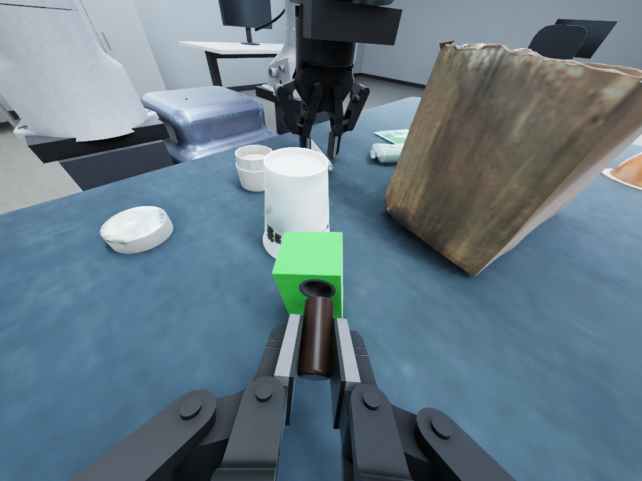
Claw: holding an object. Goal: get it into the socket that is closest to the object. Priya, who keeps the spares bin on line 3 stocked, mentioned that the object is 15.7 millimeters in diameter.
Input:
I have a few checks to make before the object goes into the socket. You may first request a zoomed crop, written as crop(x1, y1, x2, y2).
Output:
crop(260, 260, 390, 390)
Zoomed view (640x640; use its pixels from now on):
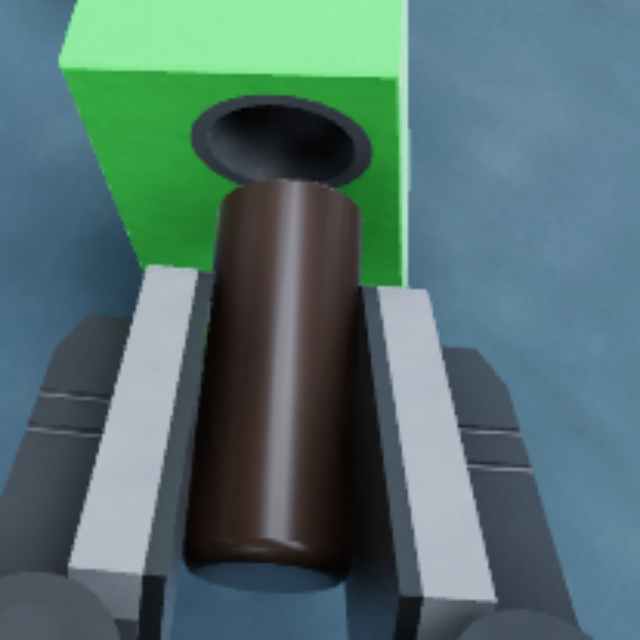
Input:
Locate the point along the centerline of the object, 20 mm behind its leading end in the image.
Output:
(277, 406)
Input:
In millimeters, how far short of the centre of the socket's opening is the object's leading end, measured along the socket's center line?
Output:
7 mm
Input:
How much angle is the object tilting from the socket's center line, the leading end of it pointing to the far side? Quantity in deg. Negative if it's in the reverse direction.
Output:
-1.3
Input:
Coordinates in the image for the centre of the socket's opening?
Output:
(281, 147)
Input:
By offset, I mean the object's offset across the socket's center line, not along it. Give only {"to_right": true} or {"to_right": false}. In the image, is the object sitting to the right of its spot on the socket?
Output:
{"to_right": true}
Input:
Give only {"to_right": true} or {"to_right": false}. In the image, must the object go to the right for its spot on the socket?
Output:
{"to_right": false}
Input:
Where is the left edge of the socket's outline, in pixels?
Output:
(207, 138)
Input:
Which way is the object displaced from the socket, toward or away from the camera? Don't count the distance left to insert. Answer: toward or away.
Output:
away
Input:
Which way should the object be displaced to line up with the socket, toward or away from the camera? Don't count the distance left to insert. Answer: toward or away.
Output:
toward
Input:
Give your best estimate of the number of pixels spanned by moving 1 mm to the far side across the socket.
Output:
4.7
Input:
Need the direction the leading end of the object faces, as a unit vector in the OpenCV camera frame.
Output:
[0.06, -0.72, 0.69]
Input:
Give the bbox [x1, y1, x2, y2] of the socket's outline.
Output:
[207, 104, 354, 185]
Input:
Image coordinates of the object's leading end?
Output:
(290, 213)
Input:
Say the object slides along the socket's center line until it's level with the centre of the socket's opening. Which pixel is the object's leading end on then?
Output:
(296, 157)
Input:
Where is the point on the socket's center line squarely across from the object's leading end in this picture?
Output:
(274, 203)
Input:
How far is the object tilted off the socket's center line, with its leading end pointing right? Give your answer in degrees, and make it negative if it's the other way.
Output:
-2.2
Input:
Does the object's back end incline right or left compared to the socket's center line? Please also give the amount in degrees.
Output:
2.2° right
